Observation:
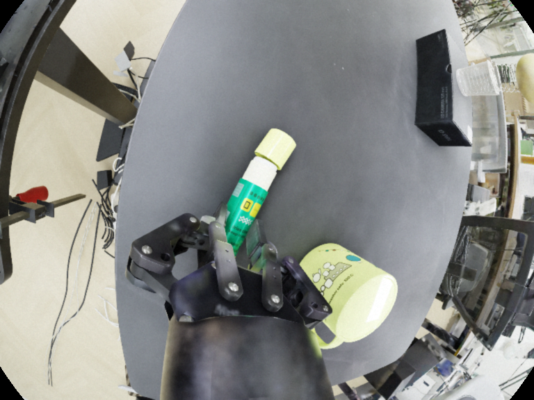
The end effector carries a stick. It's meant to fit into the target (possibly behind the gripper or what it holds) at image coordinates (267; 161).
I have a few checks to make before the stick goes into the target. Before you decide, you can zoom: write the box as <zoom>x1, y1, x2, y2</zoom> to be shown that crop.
<zoom>160, 130, 310, 280</zoom>
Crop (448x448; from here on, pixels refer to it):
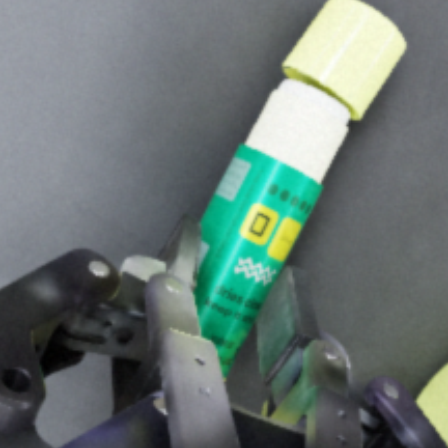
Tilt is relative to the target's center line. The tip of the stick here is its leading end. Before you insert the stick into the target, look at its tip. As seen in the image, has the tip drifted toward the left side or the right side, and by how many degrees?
The left side, 6.1 degrees
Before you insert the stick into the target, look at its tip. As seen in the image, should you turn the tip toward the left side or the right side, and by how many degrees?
The right side, 6.1 degrees
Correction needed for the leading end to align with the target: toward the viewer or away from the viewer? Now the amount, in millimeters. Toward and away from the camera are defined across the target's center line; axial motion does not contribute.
Unclear from this view: somewhere between 5.0 mm toward and 10.0 mm away. I'd look again from closer, or from another side.
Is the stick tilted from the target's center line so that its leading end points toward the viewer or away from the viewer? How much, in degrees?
Away, 1.6 deg
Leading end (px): [317, 97]
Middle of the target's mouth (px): [320, 93]
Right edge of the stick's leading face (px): [350, 115]
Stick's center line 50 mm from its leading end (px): [245, 235]
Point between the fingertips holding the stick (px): [228, 269]
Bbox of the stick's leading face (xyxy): [283, 78, 351, 116]
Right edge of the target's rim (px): [355, 117]
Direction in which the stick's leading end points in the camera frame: [0.45, -0.89, 0.06]
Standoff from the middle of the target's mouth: 2.0 mm
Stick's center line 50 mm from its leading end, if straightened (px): [231, 227]
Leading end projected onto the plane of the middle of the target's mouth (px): [320, 92]
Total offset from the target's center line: 1.0 mm
